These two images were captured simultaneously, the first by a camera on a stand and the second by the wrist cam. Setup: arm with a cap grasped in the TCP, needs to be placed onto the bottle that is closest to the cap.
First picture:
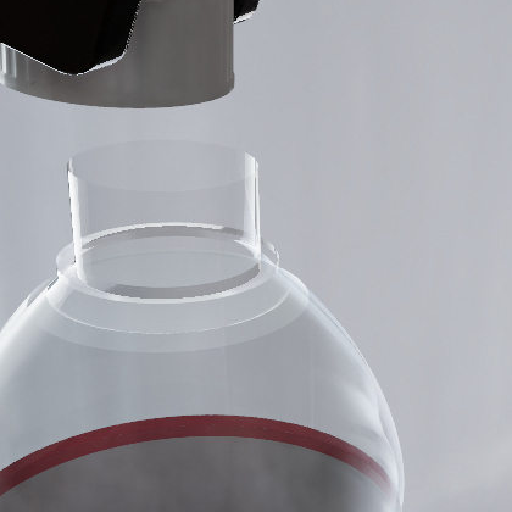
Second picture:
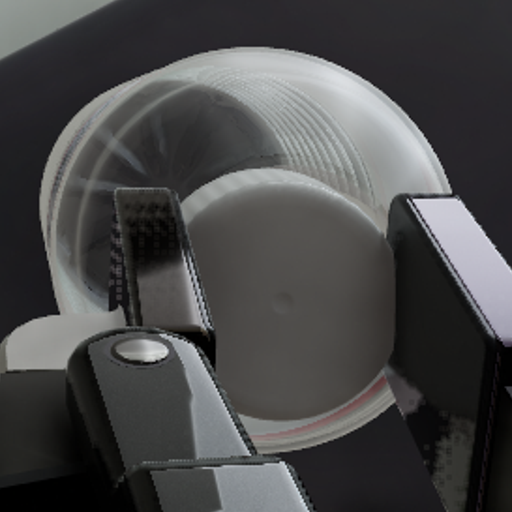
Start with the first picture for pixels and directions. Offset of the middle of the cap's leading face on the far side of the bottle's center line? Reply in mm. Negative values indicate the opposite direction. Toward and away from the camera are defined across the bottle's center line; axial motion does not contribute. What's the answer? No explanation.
-6.3

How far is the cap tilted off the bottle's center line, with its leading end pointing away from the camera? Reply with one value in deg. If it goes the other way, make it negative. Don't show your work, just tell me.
1

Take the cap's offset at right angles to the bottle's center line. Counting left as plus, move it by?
-5.1 mm

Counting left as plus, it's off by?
5.1 mm

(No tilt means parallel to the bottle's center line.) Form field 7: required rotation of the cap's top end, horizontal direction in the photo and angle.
Left, 2°
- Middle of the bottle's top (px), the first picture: [169, 253]
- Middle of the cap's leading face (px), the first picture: [117, 76]
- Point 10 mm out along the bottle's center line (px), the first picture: [166, 183]
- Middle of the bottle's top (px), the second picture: [293, 271]
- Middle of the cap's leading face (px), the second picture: [264, 284]
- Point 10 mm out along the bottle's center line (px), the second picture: [307, 279]
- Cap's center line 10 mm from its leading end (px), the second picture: [278, 298]
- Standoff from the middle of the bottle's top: 25.8 mm
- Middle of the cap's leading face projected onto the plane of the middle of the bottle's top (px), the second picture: [233, 261]
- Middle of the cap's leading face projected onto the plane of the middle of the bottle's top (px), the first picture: [130, 272]

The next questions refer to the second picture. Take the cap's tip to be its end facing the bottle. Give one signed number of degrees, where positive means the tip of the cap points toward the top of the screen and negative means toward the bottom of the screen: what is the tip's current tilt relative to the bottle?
2

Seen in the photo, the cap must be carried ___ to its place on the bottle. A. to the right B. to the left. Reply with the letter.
A

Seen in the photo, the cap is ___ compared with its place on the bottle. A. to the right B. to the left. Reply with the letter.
B

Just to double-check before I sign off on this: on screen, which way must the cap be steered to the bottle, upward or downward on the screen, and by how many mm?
Downward, 1.3 mm

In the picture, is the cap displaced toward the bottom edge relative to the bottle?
No
